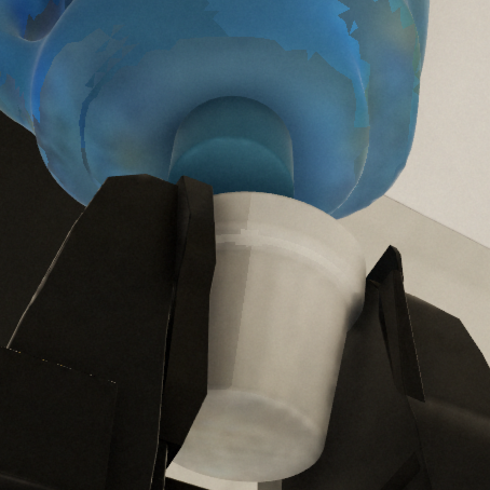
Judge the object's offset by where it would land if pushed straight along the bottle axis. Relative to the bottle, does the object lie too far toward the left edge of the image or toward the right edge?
It lies too far toward the right edge.
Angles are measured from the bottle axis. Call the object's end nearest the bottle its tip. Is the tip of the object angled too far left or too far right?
Too far right
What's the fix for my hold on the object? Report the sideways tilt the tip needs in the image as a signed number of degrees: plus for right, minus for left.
-6.0°
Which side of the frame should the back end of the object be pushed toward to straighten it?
Right
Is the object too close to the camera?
No.
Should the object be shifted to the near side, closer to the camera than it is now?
Yes
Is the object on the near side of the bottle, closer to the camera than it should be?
No
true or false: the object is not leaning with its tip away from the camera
true
